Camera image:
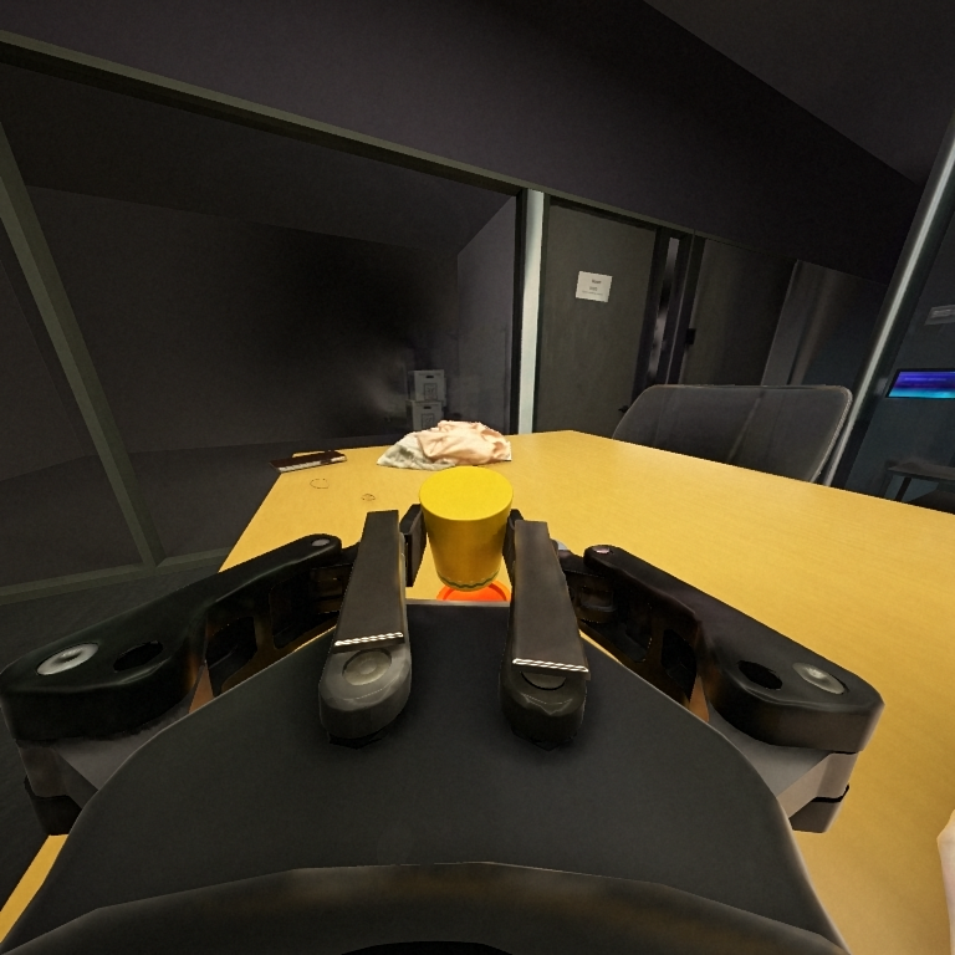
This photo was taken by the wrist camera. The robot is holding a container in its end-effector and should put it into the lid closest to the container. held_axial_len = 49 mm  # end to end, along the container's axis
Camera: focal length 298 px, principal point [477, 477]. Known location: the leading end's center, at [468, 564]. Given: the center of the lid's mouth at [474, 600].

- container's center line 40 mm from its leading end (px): [466, 505]
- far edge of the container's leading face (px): [468, 541]
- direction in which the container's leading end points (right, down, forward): [0.00, 0.84, 0.54]
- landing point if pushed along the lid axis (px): [468, 616]
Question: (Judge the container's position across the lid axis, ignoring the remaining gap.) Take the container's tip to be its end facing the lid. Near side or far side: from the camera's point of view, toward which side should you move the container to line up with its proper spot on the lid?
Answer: Far side
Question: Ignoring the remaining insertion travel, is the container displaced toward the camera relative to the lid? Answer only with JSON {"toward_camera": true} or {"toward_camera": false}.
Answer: {"toward_camera": true}
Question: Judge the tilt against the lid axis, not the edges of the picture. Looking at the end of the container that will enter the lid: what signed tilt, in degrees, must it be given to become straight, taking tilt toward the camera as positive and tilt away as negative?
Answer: 14°
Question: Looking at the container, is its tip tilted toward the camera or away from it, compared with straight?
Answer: away
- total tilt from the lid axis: 14 degrees
